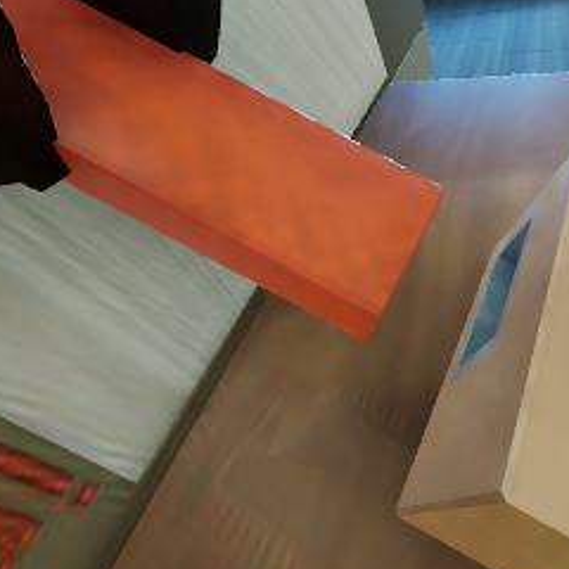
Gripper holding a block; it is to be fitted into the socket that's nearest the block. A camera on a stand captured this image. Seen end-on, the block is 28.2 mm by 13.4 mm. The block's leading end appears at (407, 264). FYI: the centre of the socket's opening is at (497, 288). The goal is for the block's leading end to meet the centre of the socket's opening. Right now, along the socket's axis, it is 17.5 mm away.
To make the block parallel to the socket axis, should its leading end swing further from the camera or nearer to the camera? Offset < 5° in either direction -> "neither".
neither
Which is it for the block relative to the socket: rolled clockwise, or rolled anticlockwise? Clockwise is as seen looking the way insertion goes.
Clockwise
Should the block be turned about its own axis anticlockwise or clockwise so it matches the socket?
Anticlockwise
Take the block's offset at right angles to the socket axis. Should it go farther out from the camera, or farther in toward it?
Farther out from the camera, 6.9 mm.
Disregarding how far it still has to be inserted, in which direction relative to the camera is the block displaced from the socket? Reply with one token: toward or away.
toward
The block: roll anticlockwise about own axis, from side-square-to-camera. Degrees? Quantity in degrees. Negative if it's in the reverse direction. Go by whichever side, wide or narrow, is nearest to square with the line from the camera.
30
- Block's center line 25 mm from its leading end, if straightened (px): (284, 197)
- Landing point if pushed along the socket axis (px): (494, 311)
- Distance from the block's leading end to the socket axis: 0.79 cm
